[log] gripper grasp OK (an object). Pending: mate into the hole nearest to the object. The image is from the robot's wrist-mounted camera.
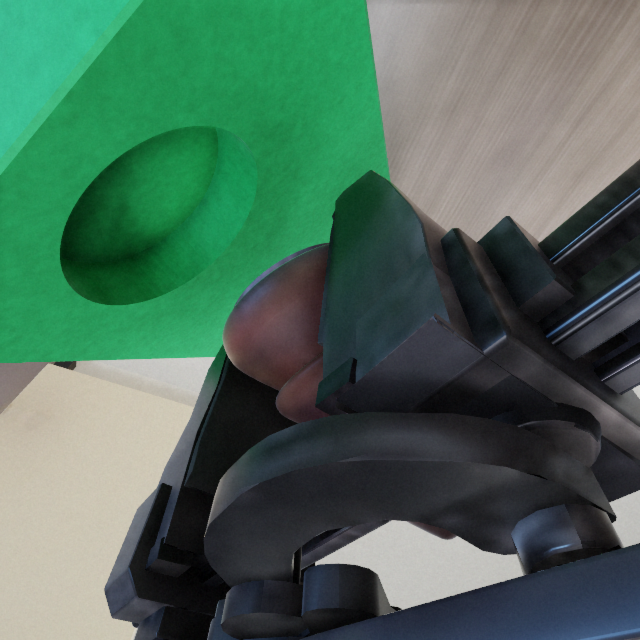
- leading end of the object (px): (292, 289)
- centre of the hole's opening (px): (173, 226)
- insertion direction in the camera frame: [-0.68, -0.70, 0.21]
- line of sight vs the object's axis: 67 degrees
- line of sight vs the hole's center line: 56 degrees
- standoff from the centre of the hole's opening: 17.2 mm
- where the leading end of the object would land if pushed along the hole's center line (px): (237, 233)
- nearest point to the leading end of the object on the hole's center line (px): (239, 297)
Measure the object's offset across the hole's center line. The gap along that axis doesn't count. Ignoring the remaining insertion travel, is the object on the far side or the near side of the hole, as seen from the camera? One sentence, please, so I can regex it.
It is on the far side.
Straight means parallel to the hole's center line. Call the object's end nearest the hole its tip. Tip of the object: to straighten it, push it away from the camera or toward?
Toward
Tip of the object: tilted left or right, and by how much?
Right by 10°
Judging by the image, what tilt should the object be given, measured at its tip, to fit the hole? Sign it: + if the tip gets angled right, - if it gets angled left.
-10°
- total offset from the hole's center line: 18.0 mm
